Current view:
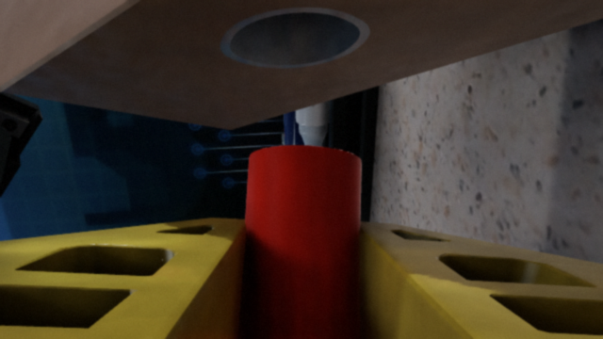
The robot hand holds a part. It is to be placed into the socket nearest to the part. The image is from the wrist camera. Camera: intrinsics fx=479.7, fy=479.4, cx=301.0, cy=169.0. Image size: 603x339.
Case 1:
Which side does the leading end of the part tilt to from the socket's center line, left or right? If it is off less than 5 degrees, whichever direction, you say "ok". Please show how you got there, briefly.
Leading end at (305, 159)
20 mm back along its center line: (298, 309)
If it were straight, that would be at (317, 307)
The difference has a component of 18.8 px left
At about 7.61 px/mm, that's 18.8 / 7.61 = 2.5 mm
Its rear end leans asin(2.5 / 20) = 7° that way, so its leading end points right
Final answer: Right
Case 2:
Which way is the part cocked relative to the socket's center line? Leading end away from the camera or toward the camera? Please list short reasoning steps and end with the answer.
If it were straight, the part would be seen about 81° from end-on
It's seen about 76° from end-on
Its rear end leans 81 - 76 = 5° toward the camera, so its leading end points away from the camera
Final answer: Away
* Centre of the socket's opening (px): (294, 42)
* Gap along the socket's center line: 16.9 mm
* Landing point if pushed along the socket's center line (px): (295, 43)
